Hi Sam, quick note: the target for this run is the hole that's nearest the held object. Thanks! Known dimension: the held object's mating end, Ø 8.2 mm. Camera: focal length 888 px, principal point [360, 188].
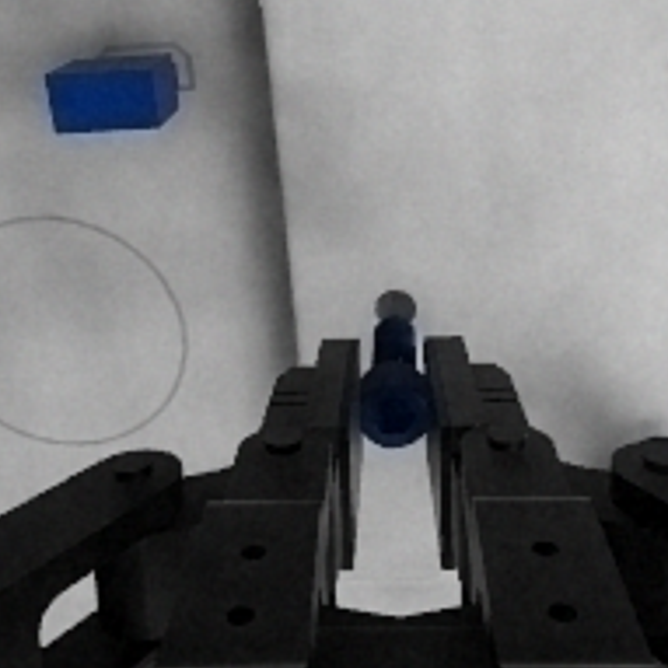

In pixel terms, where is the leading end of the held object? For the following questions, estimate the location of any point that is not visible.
[394, 333]
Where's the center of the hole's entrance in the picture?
[395, 309]
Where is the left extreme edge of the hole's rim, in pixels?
[374, 308]
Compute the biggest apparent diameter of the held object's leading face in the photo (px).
42
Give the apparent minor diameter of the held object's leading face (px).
36
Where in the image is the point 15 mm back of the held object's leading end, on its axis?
[393, 375]
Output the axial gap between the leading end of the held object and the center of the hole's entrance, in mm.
19
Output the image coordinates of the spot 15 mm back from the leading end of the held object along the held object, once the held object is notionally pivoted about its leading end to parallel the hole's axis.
[393, 373]
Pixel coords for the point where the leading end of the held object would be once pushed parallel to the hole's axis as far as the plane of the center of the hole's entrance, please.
[395, 291]
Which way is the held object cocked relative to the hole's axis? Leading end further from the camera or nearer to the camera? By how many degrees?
2° nearer
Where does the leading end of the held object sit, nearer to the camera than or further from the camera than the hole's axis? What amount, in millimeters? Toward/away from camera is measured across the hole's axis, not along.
4 mm nearer
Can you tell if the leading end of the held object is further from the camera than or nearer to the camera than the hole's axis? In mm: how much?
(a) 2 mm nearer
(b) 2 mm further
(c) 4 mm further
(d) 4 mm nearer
d
